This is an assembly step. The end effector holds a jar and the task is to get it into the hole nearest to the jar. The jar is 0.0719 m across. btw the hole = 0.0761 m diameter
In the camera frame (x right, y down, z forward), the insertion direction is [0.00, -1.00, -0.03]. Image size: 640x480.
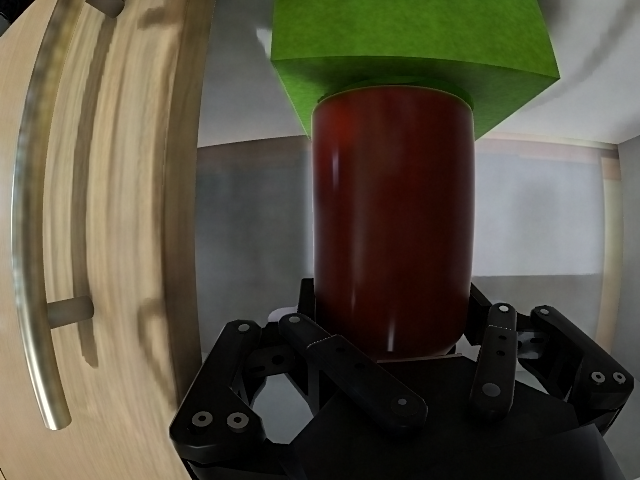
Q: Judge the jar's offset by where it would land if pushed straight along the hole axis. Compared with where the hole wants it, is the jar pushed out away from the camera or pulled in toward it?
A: Pulled in

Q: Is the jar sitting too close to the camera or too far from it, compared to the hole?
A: Too close

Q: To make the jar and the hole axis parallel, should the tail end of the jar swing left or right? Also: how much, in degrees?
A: 1.1° right

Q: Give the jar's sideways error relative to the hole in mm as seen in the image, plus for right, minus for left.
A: -3.4 mm

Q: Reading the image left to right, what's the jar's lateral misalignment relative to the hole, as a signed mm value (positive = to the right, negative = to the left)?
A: -3.4 mm

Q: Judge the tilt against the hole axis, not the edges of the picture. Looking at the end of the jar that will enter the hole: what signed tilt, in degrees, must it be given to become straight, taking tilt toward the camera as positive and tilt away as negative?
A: -6.7°

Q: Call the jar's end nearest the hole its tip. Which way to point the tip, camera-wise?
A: Away from the camera.

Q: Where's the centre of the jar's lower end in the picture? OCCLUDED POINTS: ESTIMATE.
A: (391, 107)

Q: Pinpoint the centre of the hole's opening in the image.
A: (399, 110)

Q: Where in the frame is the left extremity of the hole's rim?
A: (325, 114)

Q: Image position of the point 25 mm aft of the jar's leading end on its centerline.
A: (393, 162)

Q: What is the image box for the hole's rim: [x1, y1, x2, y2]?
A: [323, 76, 473, 132]

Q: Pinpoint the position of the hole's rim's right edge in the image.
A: (472, 110)

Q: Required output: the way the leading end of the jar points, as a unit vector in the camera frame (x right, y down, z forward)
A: [-0.01, -0.99, -0.15]

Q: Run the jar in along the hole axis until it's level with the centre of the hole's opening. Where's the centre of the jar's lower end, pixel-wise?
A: (391, 96)

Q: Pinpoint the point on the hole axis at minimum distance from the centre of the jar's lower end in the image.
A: (399, 120)

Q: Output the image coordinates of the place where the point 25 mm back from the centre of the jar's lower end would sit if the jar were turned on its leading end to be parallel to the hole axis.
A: (394, 161)
